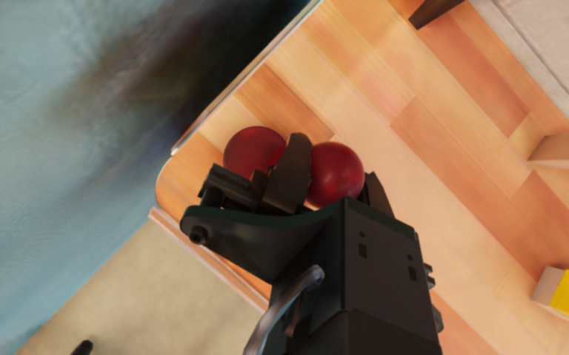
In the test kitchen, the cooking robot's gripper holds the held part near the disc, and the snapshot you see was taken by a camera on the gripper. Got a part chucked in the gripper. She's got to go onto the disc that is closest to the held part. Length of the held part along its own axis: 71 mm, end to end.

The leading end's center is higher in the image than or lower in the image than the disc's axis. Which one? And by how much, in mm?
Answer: Lower, 8 mm
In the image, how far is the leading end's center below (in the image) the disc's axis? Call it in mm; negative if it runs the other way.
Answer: 8
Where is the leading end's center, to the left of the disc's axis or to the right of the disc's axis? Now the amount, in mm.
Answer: Right, 23 mm
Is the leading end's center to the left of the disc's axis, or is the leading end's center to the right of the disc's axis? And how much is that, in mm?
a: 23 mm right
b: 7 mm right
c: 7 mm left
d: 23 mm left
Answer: a
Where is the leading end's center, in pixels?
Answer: (297,175)
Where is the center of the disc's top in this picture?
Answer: (258,160)
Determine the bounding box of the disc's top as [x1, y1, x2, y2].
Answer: [223, 126, 292, 194]
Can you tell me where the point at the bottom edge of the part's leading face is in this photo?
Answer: (297,208)
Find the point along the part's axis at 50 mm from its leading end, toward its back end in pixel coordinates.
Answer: (326,176)
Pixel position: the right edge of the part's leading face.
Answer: (328,174)
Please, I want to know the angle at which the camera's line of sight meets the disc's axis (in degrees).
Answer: 9.7°
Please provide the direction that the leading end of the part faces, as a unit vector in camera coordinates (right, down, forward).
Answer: [-0.23, -0.02, 0.97]
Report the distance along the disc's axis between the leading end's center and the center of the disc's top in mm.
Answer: Can't tell exactly from nearly end-on: about 0 to 15 mm. A side view would help.
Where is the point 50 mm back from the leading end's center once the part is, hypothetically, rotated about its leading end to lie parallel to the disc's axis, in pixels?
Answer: (326,176)
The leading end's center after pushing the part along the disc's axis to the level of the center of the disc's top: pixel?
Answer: (297,174)
